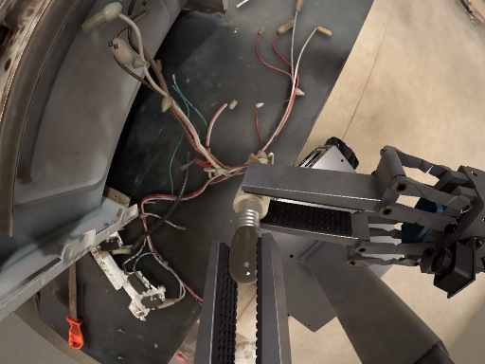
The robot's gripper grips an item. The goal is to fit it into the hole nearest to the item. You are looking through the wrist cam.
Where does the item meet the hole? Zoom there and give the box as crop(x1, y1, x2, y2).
crop(200, 190, 320, 310)
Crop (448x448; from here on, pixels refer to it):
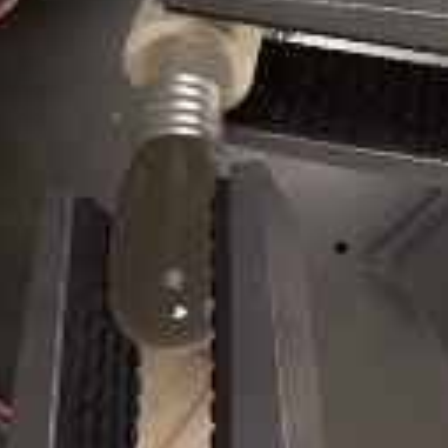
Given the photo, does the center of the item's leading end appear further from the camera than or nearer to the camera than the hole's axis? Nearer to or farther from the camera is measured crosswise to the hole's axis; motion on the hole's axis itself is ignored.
Nearer
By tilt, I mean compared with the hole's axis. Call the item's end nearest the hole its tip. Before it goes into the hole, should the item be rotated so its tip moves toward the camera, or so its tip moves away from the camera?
It should be rotated so its tip moves away from the camera.
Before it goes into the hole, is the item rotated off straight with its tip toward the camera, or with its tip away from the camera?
It's rotated with its tip toward the camera.
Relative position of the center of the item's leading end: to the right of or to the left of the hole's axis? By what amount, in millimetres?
Left, 0.8 mm
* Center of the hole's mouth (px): (185, 71)
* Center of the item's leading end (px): (180, 73)
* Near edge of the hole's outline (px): (196, 38)
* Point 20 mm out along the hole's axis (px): (156, 164)
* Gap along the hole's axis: 2.4 mm
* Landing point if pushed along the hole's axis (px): (183, 62)
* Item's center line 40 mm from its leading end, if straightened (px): (112, 284)
